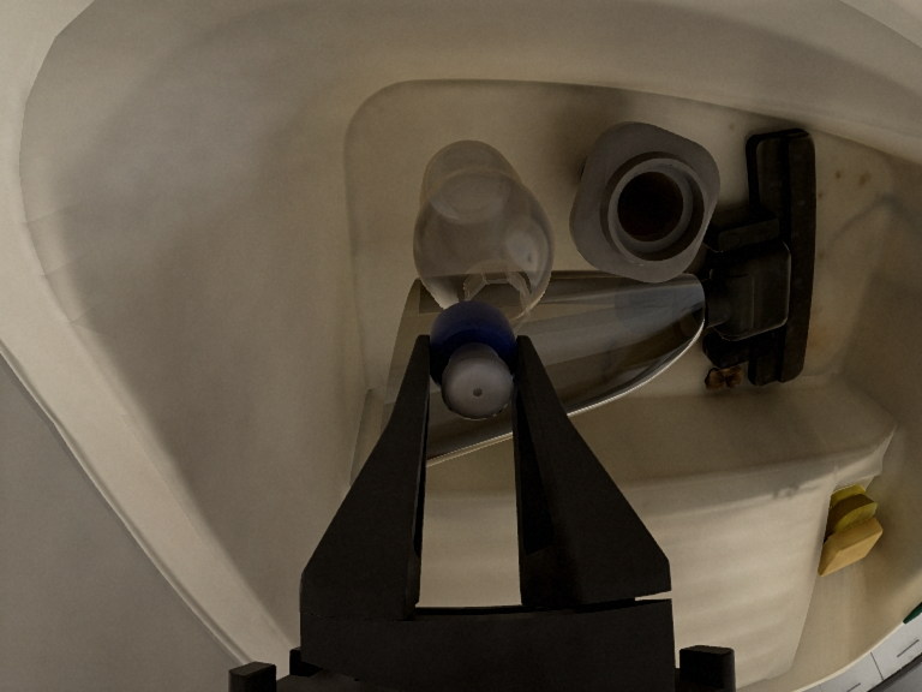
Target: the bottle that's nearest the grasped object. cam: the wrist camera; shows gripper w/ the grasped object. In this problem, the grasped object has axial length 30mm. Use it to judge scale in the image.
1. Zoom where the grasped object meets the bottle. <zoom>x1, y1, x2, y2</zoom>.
<zoom>320, 230, 560, 470</zoom>
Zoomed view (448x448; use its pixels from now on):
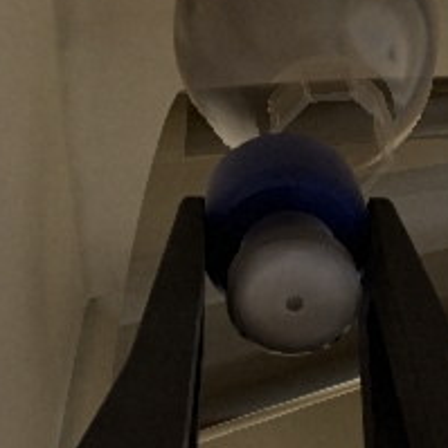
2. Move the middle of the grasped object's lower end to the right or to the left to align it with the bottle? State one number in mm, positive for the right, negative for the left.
9.9
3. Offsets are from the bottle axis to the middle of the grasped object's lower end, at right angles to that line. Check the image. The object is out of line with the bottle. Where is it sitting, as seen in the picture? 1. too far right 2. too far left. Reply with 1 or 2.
2
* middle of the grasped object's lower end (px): x=282, y=207
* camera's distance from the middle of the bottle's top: 14.3 cm
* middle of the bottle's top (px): x=333, y=148
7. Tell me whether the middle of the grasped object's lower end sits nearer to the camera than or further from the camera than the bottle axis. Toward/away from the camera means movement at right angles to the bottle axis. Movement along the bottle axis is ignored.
further
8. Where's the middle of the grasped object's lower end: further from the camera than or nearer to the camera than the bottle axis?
further
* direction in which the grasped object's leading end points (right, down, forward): [-0.04, -0.44, 0.90]
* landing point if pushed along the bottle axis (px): x=281, y=197
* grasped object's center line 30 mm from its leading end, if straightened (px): x=293, y=321
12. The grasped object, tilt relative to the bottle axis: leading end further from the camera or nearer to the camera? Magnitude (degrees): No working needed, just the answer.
further, 5°
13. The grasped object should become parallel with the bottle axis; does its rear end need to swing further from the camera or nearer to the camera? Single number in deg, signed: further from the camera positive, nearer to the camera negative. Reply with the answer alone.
5
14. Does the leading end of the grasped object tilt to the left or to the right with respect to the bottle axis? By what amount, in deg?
left, 1°
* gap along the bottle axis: 3.3 mm
